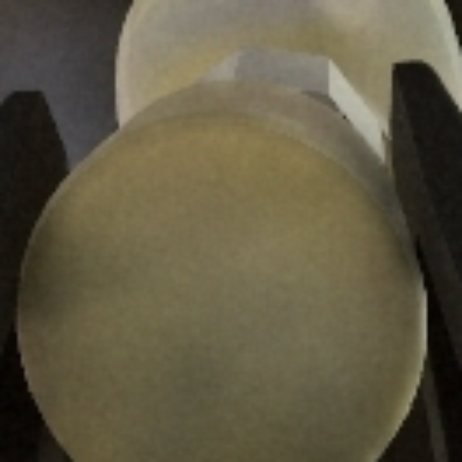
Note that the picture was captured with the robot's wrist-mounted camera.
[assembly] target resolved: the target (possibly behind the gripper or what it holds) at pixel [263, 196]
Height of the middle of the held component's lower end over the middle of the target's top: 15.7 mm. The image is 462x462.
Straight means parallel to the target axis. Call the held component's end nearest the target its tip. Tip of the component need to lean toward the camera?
Yes

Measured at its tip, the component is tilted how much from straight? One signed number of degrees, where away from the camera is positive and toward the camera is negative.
+8°

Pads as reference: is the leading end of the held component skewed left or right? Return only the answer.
right

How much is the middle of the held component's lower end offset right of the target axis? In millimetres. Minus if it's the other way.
-1.9

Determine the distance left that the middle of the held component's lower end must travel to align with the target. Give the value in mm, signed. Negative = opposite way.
-1.9
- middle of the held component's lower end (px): [236, 248]
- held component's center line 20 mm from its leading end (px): [217, 322]
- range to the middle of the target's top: 11.9 cm
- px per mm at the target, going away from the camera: 8.3
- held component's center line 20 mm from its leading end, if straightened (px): [215, 355]
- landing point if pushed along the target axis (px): [247, 190]
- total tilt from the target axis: 8°
